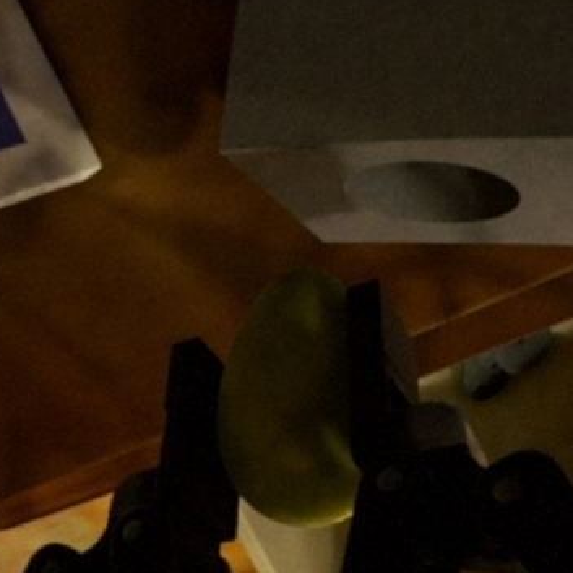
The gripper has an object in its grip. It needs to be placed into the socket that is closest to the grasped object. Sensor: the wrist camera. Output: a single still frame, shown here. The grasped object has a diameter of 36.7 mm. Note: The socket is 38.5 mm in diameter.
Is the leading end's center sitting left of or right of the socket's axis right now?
left
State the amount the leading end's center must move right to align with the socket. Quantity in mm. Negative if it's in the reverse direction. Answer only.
26.3
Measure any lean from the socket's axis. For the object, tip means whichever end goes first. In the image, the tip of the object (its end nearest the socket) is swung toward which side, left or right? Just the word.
left
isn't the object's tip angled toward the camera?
no
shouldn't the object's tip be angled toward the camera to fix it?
yes
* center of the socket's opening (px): (432, 195)
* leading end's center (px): (303, 267)
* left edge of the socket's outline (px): (344, 187)
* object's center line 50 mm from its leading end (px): (309, 507)
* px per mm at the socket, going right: 4.6
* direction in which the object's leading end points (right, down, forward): [-0.01, -0.99, 0.16]
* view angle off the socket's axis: 70°
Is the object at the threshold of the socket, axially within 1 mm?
no
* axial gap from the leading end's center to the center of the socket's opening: 19.1 mm
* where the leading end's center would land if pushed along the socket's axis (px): (311, 183)
